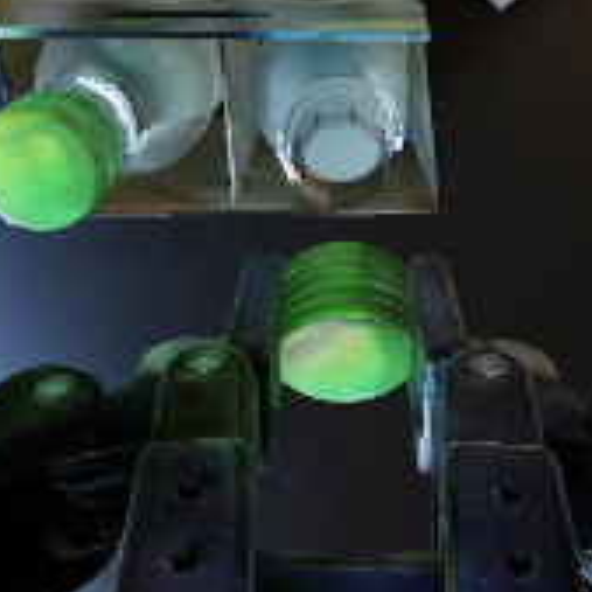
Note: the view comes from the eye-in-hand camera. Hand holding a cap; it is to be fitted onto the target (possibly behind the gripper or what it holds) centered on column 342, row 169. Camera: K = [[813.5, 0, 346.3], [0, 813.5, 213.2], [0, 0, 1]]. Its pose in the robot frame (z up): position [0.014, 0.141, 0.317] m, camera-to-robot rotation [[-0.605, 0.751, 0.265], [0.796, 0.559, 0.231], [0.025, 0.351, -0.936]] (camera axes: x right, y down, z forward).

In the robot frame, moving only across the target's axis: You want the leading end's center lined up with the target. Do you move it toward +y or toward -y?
-y
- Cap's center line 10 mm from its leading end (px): (344, 329)

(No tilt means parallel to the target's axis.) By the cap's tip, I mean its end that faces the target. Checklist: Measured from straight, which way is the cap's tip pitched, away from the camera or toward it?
The tip is pitched 24° toward the camera.

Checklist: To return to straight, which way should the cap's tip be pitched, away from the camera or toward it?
The tip should be pitched 24° away from the camera.

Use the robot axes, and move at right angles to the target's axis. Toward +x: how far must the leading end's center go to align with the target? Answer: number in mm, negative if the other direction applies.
-15

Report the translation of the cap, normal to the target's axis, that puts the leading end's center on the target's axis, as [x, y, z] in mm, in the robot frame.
[-14.9, -11.2, 0.0]

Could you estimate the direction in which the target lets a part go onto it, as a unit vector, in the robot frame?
[0.00, 0.00, -1.00]
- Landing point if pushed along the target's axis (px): (341, 255)
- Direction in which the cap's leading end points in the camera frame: [-0.03, -0.71, 0.71]
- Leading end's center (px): (343, 286)

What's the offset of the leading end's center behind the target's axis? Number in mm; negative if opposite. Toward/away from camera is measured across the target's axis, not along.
19

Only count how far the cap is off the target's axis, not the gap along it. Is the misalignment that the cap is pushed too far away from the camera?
Yes
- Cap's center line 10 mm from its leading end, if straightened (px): (344, 311)
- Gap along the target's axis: 15 mm
